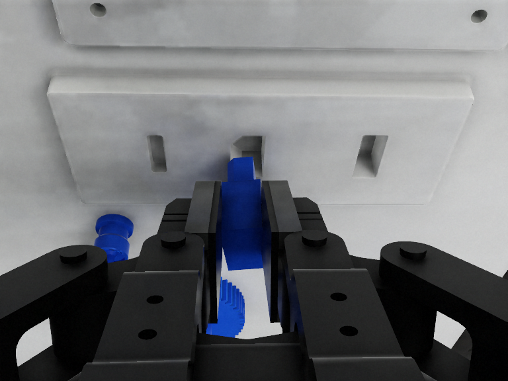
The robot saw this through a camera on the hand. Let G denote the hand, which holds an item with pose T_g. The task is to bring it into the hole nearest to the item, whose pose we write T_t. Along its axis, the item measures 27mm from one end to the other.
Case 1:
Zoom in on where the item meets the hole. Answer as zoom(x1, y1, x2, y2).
zoom(170, 140, 350, 320)
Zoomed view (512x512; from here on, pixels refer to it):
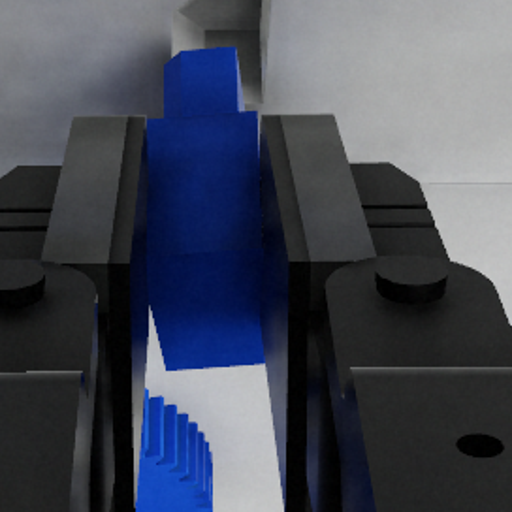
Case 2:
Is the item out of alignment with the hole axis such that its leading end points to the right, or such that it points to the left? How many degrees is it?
Left, 1°
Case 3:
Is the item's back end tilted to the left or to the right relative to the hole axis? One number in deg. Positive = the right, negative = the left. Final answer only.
1
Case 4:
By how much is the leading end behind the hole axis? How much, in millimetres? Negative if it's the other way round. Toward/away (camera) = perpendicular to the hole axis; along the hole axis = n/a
3.7
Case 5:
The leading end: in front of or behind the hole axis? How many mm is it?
Behind, 3.7 mm
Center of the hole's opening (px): [220, 48]
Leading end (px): [207, 99]
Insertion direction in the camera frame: [-0.02, -0.79, 0.62]
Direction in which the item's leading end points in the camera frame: [-0.03, -0.79, 0.61]
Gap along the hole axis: 4.0 mm
